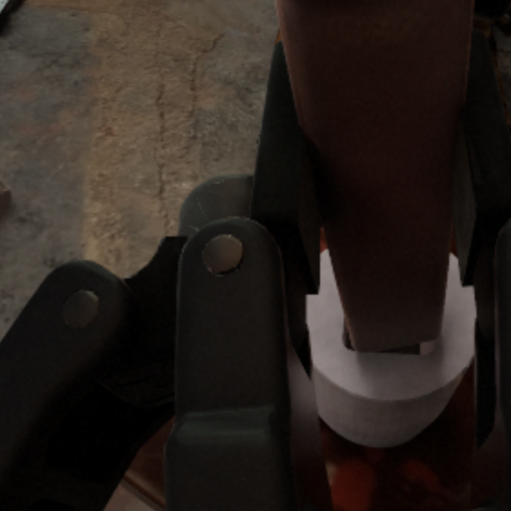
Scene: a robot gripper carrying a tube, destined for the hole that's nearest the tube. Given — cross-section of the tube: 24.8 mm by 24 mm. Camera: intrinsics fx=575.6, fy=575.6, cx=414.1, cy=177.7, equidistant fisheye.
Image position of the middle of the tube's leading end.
(390, 305)
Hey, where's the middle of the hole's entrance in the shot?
(389, 309)
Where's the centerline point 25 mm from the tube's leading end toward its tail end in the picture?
(386, 260)
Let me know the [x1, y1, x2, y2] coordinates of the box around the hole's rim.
[341, 266, 434, 355]
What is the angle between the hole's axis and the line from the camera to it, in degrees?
25
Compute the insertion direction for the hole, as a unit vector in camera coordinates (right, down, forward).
[-0.10, 0.61, 0.78]
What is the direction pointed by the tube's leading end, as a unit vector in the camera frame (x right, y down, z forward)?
[0.00, 0.61, 0.79]
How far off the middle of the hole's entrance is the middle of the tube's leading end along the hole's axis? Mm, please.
2.4 mm
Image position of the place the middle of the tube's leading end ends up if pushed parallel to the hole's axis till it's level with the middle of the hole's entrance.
(389, 309)
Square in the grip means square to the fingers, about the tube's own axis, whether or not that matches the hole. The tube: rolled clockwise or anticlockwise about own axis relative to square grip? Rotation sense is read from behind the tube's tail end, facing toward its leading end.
anticlockwise
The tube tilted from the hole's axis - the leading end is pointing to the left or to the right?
right
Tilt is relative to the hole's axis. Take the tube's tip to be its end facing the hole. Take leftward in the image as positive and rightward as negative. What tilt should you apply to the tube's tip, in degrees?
6°
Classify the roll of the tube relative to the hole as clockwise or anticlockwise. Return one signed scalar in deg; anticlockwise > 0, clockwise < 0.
13
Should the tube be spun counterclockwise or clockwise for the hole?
Clockwise
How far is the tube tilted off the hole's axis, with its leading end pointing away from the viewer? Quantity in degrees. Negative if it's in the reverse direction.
1
